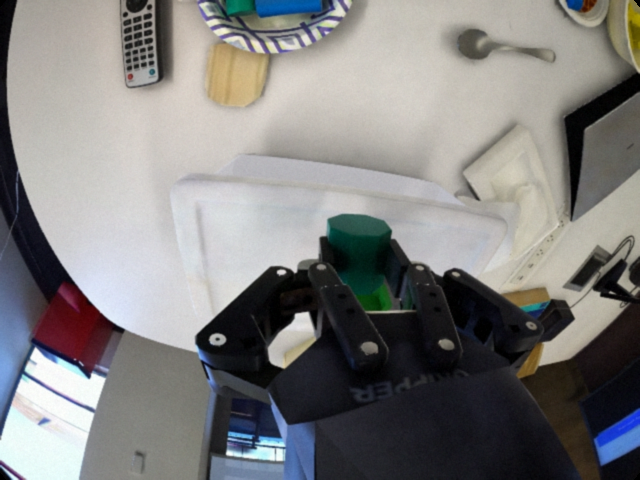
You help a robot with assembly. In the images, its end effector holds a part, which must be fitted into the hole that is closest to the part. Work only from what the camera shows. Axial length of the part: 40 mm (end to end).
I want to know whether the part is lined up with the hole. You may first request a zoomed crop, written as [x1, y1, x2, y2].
[270, 190, 450, 370]
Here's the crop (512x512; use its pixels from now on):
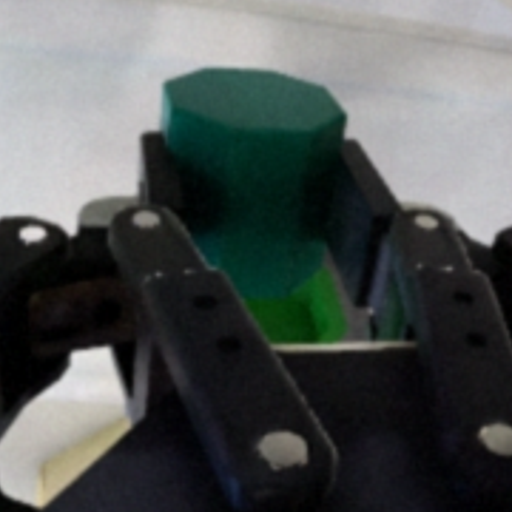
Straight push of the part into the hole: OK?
No. Swing the part's tail end 15.2° toward the camera, pivoting on its leading end. Move the part 3.5 mm right and 3.8 mm toward the camera. Then push it straight in.
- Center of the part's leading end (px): [236, 254]
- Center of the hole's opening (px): [245, 307]
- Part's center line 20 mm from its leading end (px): [245, 178]
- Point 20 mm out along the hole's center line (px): [251, 252]
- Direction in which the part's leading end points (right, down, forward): [-0.05, 0.91, 0.41]
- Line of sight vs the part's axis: 58.0°
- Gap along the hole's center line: 14.6 mm
